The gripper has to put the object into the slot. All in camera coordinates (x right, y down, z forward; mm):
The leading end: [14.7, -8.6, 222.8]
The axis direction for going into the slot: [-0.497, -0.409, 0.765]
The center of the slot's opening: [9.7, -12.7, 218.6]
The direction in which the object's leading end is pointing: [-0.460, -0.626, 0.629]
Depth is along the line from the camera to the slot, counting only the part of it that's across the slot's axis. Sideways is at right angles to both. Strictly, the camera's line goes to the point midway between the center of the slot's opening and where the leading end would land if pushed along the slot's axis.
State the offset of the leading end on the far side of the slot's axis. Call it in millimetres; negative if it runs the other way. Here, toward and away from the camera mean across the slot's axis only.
7.6
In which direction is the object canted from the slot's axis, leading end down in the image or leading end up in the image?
Up
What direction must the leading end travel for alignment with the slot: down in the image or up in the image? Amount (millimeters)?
Up, 0.9 mm
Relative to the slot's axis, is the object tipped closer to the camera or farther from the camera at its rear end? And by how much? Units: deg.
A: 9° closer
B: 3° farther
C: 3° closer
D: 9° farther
D
